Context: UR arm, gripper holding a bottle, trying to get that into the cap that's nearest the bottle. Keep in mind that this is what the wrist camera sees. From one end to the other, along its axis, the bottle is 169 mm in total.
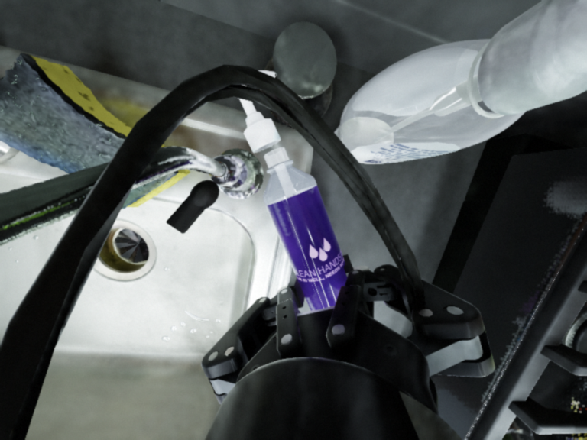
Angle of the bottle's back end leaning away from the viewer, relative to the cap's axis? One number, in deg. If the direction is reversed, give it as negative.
-6
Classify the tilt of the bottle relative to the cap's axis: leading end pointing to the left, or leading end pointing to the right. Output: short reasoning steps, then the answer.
Leading end at [274, 152]
50 mm back along its center line: [296, 207]
If it were straight, that would be at [298, 205]
The difference has a component of 3.2 px to the left
At about 1.11 px/mm, that's 3.2 / 1.11 = 2.9 mm
Its back end leans asin(2.9 / 50) = 3° that way, so its leading end points to the right
So: right
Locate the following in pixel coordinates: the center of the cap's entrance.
[266, 146]
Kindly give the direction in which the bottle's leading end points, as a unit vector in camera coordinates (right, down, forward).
[-0.37, -0.91, -0.19]
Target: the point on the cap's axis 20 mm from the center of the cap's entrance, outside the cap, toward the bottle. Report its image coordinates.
[278, 170]
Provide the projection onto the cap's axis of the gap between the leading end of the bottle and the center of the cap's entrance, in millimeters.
5.8
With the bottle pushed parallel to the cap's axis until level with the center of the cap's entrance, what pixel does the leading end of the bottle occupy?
[270, 145]
